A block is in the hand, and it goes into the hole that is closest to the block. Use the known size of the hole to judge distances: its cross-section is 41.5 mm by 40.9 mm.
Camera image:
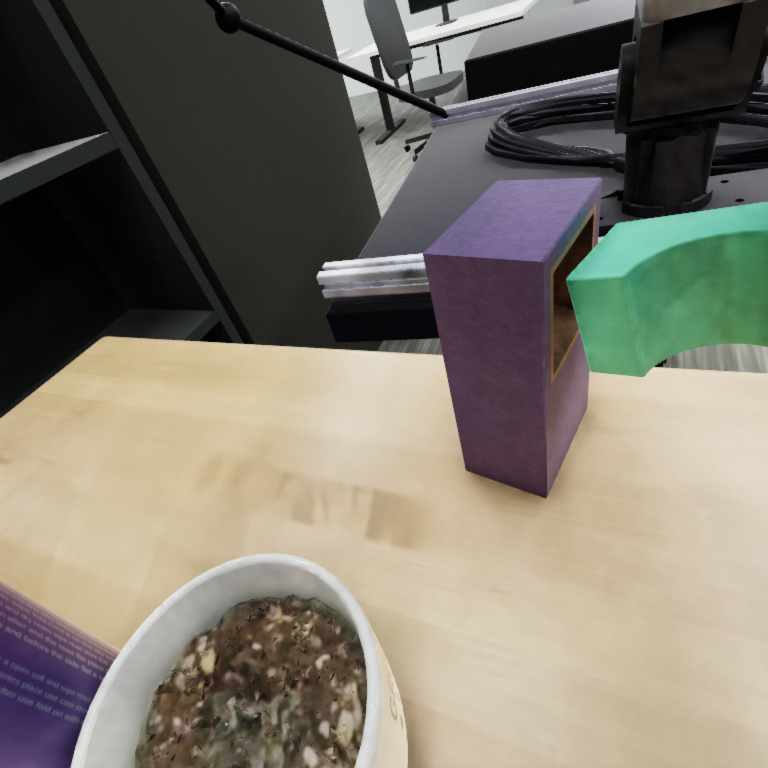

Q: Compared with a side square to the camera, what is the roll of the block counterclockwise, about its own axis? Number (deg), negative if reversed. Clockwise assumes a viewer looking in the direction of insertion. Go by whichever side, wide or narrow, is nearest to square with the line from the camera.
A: +32
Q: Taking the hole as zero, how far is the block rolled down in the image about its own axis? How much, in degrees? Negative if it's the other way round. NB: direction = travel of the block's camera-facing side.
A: +1
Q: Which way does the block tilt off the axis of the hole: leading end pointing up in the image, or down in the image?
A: down
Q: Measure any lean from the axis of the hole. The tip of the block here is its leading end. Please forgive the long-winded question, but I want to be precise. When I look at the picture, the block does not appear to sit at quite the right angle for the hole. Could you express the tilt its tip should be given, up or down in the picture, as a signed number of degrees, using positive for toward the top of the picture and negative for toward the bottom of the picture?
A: +7°
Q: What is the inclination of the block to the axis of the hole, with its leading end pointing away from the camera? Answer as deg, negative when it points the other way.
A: +15
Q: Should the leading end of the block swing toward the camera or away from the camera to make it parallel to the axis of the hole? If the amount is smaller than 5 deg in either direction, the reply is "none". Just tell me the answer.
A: toward
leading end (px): (602, 297)
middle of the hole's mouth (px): (573, 295)
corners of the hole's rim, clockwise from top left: (593, 212), (588, 311), (553, 375), (553, 273)
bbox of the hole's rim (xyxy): [553, 212, 593, 375]
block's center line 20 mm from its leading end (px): (667, 296)
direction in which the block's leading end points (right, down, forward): [-0.63, -0.12, 0.77]
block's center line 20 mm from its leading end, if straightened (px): (670, 304)
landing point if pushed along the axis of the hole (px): (573, 294)
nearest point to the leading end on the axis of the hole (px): (602, 298)
